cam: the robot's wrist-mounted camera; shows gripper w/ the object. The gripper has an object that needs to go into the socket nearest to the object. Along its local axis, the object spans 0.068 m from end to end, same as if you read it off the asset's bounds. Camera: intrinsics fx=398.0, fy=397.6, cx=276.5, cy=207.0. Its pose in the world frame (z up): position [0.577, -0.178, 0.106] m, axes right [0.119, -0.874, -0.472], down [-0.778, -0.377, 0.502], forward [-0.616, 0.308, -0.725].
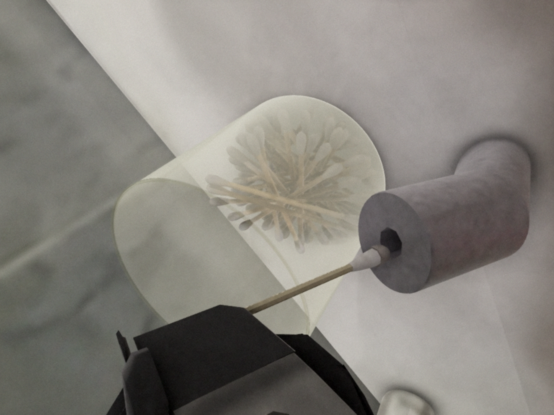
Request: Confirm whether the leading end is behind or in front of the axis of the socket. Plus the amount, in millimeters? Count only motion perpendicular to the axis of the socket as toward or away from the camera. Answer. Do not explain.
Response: behind, 1.5 mm
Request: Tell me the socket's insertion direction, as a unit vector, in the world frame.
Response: [0.00, -0.57, -0.82]
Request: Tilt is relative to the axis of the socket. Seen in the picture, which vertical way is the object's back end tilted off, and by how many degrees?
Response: Down, 4°
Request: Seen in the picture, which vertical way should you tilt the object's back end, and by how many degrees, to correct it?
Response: Up, 4°
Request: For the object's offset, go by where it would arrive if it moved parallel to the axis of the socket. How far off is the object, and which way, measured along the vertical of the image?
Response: 1.9 mm toward the bottom
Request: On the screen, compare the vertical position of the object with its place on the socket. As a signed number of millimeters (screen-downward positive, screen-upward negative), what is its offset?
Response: +1.9 mm
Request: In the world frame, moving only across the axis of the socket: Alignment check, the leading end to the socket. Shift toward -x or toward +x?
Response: +x
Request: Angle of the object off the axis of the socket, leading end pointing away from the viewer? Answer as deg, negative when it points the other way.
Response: 1
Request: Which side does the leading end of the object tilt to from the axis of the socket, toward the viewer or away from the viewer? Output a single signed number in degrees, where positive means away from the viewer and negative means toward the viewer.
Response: 1
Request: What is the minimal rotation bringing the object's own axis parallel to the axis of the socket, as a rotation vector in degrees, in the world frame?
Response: [-4, 1, -1]
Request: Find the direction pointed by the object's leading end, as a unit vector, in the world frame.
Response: [0.03, -0.51, -0.86]
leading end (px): (387, 251)
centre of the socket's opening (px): (390, 242)
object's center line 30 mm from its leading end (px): (294, 291)
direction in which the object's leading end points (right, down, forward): [0.85, -0.26, 0.45]
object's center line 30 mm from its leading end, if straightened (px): (289, 282)
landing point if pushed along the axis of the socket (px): (389, 250)
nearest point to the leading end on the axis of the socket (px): (388, 243)
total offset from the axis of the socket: 2.4 mm
